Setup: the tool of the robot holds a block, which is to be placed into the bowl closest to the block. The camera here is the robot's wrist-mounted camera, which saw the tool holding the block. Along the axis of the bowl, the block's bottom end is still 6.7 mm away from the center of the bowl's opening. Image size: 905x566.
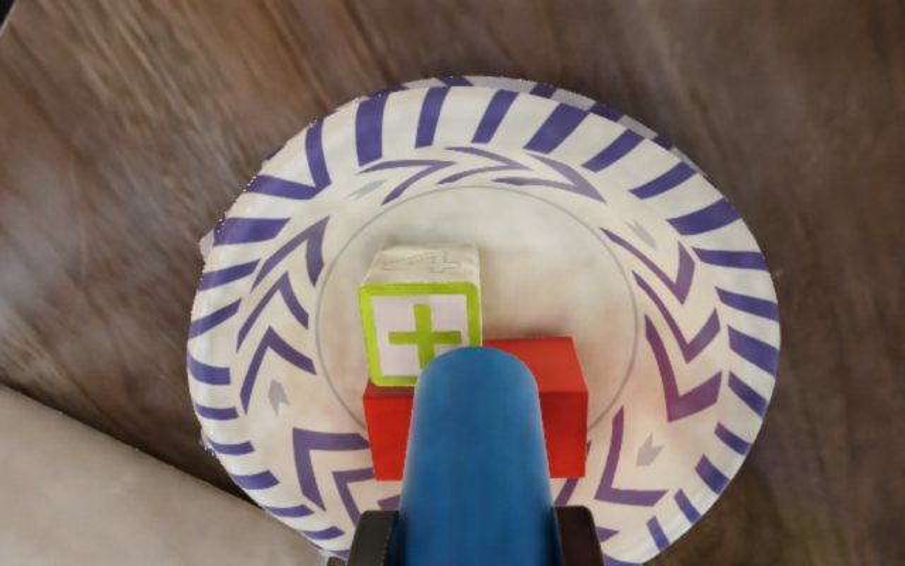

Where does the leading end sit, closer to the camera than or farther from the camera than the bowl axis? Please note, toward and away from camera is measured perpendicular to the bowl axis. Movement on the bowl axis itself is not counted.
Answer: Closer
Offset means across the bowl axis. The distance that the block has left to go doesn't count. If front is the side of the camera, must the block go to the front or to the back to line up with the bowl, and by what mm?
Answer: To the back, 6 mm.
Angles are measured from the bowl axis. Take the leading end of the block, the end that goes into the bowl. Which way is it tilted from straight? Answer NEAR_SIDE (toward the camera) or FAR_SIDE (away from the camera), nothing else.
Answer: NEAR_SIDE
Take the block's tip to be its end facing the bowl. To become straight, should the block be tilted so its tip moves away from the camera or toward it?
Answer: It should be tilted so its tip moves away from the camera.
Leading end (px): [476, 393]
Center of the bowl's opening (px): [478, 397]
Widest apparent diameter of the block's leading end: 122 px
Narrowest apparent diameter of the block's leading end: 92 px
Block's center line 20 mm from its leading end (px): [476, 459]
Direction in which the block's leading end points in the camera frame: [0.03, -0.52, 0.86]
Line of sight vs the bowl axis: 35°
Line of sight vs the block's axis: 42°
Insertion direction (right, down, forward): [0.05, -0.40, 0.92]
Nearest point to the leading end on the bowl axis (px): [478, 413]
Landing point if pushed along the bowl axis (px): [476, 378]
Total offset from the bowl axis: 6 mm
